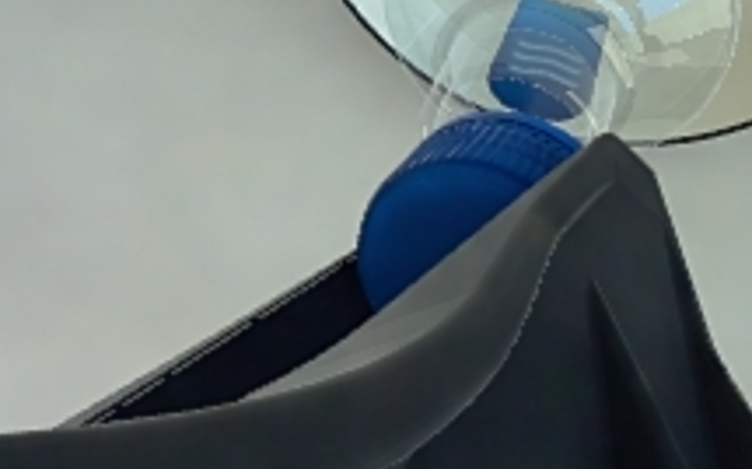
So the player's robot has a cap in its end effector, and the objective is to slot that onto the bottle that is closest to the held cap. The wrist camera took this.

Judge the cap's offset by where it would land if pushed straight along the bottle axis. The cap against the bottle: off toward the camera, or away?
away
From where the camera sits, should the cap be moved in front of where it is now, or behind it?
in front
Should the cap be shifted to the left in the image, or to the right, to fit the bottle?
It should be shifted to the left.
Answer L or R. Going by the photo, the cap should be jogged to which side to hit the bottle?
L
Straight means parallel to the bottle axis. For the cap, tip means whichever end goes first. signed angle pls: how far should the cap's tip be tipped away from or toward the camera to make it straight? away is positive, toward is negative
-10°
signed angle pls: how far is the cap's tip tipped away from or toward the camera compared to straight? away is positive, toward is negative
+10°
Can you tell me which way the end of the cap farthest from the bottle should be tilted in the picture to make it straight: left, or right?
Right
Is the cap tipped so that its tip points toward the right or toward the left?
Its tip points toward the right.
